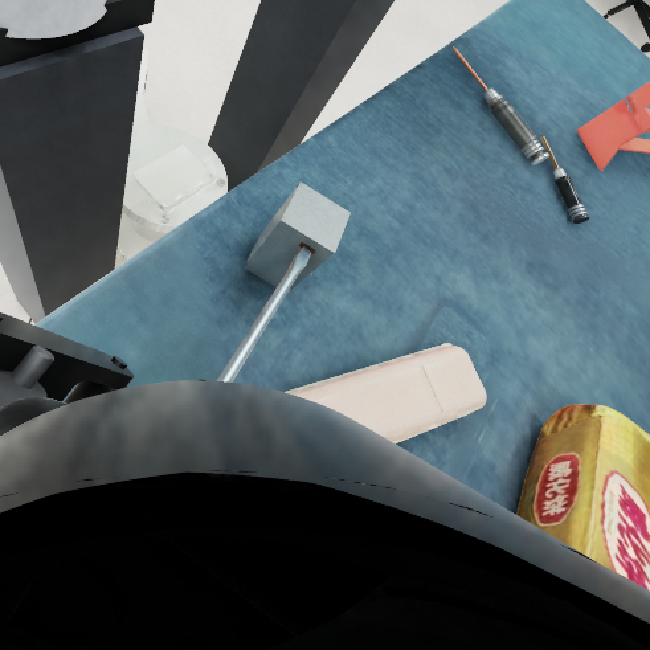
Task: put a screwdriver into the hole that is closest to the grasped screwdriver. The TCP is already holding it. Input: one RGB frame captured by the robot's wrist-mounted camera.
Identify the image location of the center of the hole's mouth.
(307, 248)
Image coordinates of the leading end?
(307, 249)
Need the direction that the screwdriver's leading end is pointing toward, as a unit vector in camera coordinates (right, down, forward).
[0.48, -0.66, 0.57]
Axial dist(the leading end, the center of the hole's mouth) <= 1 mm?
yes
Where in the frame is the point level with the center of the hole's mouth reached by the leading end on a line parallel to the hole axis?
(307, 248)
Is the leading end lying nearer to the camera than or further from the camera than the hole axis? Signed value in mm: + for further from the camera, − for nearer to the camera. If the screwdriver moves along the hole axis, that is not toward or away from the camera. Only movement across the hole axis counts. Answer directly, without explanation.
0.2
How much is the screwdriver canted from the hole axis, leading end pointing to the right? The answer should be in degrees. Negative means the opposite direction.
5
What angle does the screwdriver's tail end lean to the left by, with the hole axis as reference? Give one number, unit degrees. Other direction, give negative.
5
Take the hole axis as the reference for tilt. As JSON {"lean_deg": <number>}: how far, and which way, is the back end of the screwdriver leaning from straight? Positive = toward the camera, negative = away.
{"lean_deg": 8}
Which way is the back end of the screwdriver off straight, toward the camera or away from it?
Toward the camera, by 8°.
